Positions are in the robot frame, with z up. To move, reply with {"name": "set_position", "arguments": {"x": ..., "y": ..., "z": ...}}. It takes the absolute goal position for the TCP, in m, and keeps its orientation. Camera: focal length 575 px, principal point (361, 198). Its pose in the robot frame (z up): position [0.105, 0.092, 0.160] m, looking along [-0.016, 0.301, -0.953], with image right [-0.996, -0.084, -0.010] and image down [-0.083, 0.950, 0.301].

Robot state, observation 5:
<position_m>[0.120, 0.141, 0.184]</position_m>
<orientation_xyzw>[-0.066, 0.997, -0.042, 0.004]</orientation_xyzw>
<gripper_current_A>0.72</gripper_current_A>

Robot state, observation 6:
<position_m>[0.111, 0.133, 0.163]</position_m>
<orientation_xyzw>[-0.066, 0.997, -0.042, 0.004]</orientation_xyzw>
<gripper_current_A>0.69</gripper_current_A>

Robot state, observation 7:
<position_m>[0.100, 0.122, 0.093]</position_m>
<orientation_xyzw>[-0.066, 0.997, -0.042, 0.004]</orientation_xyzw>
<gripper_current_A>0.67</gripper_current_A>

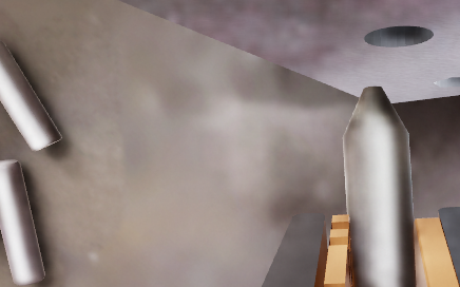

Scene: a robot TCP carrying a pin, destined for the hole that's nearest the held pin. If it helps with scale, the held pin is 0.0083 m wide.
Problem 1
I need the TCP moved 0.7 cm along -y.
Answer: {"name": "set_position", "arguments": {"x": 0.100, "y": 0.115, "z": 0.093}}
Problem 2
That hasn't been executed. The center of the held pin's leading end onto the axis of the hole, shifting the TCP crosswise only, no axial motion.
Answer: {"name": "set_position", "arguments": {"x": 0.096, "y": 0.122, "z": 0.091}}
